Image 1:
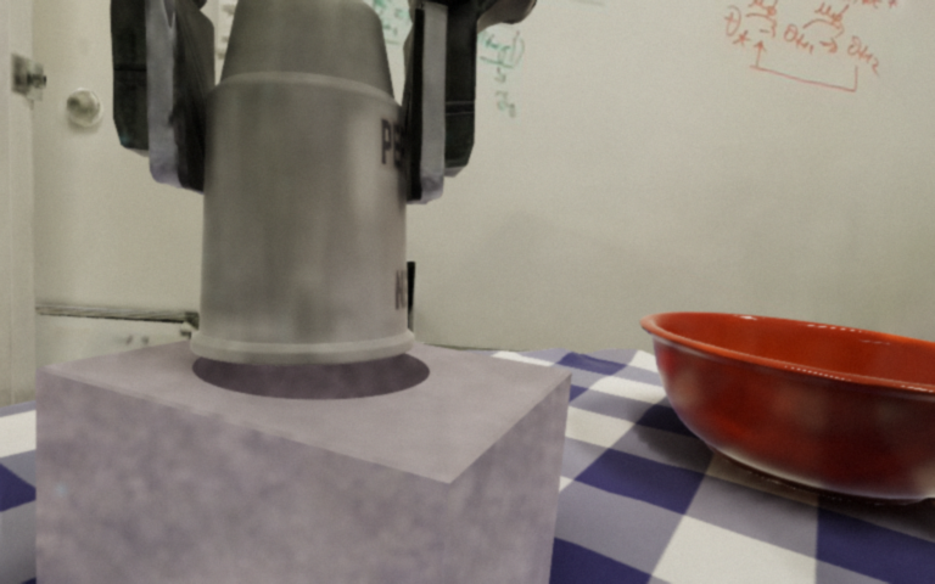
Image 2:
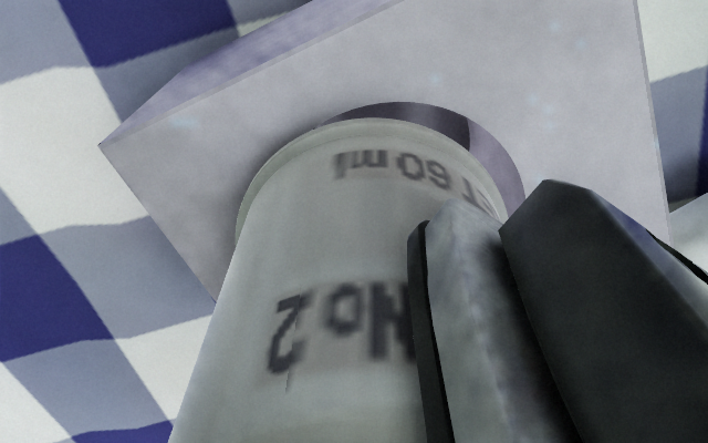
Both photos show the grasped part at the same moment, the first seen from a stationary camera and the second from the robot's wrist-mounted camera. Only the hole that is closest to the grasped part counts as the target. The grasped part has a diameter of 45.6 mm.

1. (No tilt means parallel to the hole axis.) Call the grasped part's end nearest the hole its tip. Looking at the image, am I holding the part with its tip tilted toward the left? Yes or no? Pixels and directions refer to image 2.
No
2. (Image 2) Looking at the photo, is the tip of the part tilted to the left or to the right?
To the right.
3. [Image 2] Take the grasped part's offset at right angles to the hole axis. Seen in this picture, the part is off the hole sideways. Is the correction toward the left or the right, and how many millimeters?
Toward the right, 4.0 mm
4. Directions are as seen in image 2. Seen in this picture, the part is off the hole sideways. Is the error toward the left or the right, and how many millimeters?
Toward the left, 4.0 mm
